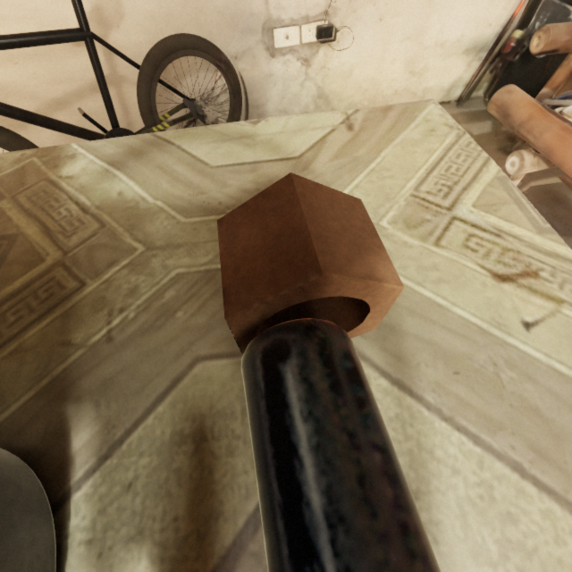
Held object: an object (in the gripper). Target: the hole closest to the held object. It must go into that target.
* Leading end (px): (292, 335)
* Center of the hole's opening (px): (313, 325)
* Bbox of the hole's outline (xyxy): [256, 296, 369, 347]
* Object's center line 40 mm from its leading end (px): (338, 531)
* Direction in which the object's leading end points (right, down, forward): [-0.20, -0.81, 0.55]
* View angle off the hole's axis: 68°
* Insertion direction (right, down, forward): [-0.19, -0.83, 0.52]
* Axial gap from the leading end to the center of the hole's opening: 0.0016 m
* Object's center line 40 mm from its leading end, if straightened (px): (333, 530)
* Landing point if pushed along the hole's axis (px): (290, 329)
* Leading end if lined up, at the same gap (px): (315, 331)

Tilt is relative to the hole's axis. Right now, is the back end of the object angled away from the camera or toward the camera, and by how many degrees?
Toward the camera, 2 degrees

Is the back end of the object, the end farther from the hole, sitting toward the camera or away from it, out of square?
Toward the camera

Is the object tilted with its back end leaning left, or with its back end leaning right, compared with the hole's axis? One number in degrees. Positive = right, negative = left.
1
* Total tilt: 2°
